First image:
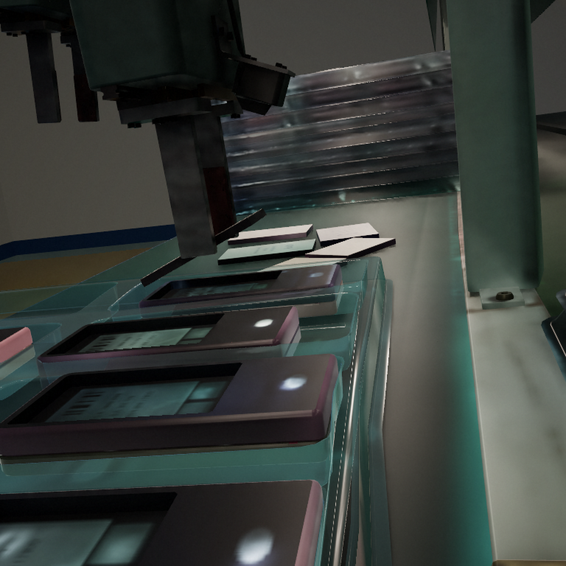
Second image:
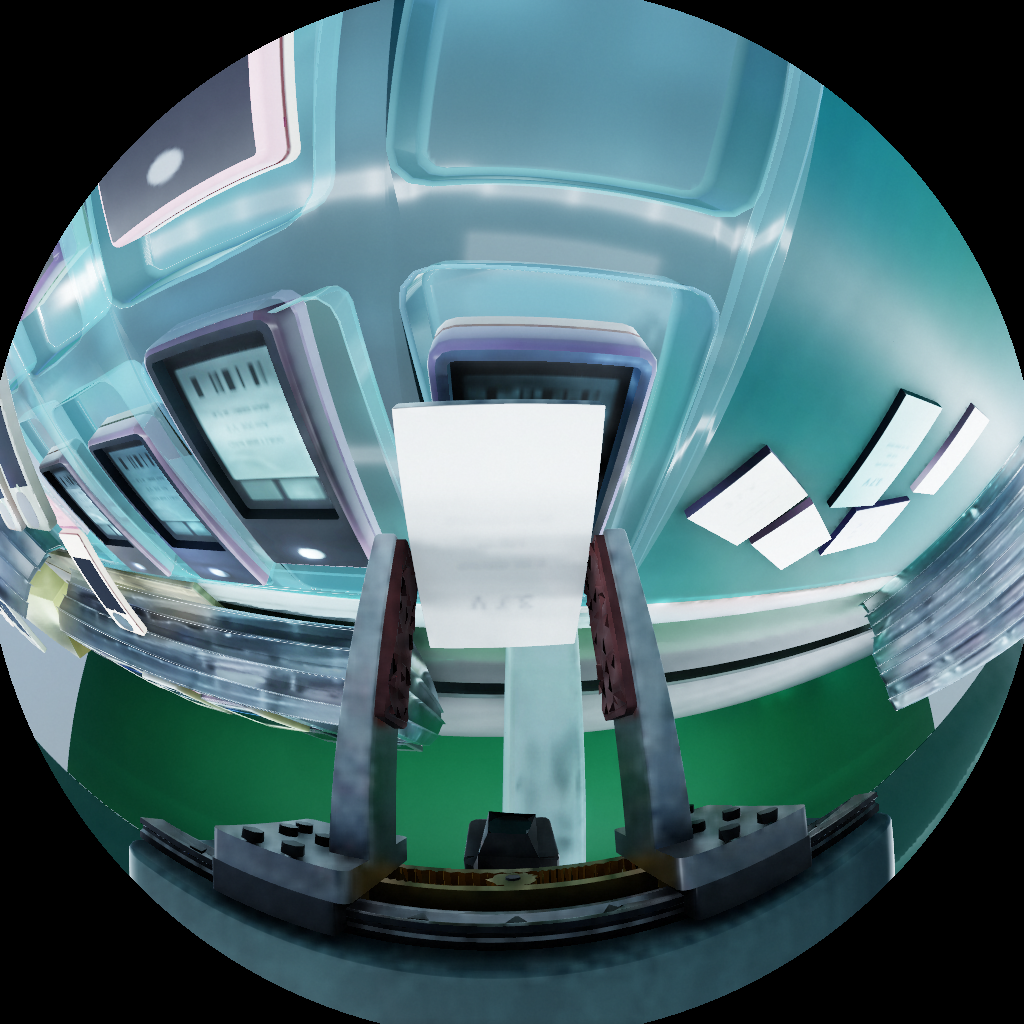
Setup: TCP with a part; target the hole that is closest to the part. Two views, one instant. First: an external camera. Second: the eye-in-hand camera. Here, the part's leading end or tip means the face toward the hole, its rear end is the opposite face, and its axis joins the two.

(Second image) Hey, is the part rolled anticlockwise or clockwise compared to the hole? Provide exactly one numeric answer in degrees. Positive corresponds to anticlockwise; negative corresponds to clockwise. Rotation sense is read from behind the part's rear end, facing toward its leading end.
0
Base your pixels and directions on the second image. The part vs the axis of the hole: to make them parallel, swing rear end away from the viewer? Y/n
yes
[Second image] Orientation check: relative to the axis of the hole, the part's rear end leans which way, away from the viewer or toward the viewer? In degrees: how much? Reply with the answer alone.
23 degrees toward
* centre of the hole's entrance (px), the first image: (216, 284)
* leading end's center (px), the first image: (207, 250)
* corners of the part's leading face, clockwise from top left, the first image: (144, 287), (169, 271), (266, 215), (252, 225)
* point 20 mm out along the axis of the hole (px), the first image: (211, 249)
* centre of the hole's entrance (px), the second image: (536, 473)
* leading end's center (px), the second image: (500, 540)
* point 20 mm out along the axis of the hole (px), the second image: (542, 532)
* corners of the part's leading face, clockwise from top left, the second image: (396, 403), (599, 400), (572, 632), (431, 636)
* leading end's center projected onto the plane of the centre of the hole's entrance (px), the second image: (499, 475)
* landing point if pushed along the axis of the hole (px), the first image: (213, 289)
